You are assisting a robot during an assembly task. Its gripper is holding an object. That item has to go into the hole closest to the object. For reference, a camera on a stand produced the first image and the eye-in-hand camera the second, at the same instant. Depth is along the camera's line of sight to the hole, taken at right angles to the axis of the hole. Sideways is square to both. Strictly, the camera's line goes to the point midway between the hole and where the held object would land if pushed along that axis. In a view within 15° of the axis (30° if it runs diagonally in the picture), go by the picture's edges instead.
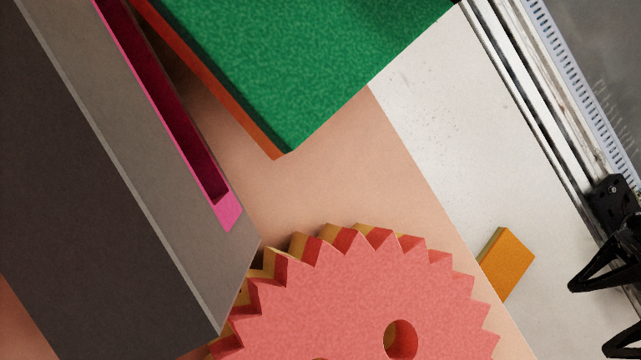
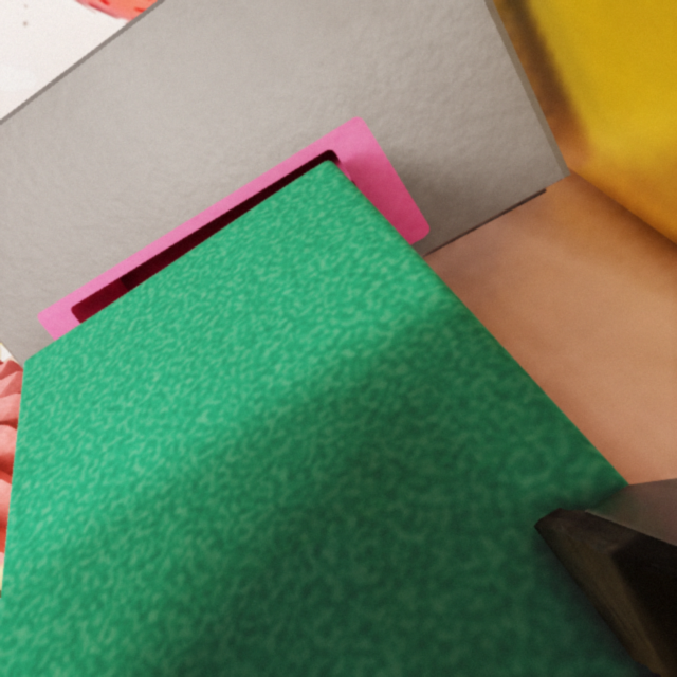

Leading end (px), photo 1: (201, 68)
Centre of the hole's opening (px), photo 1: (162, 93)
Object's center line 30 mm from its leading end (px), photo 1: (276, 12)
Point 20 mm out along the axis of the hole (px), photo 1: (222, 59)
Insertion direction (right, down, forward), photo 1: [-0.88, 0.47, 0.07]
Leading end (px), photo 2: (209, 294)
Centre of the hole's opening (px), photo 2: (223, 276)
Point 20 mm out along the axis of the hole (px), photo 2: (195, 306)
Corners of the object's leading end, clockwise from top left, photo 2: (22, 358), (332, 149), (379, 236), (103, 417)
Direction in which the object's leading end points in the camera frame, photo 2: [-0.33, -0.58, 0.74]
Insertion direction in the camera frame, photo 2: [0.07, -0.37, 0.93]
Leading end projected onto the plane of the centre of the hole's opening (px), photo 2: (226, 275)
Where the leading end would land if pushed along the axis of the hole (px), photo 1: (160, 91)
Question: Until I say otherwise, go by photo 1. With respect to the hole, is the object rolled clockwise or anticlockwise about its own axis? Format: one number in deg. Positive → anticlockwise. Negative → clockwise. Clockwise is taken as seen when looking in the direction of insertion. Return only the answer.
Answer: -1.0
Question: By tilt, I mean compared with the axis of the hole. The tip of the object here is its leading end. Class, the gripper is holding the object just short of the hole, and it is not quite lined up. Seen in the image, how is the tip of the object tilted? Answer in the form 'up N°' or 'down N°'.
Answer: down 6.8°
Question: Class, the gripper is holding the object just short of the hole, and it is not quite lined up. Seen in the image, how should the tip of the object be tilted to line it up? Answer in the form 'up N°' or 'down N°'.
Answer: up 6.8°
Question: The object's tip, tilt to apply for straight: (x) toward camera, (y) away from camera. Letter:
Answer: y
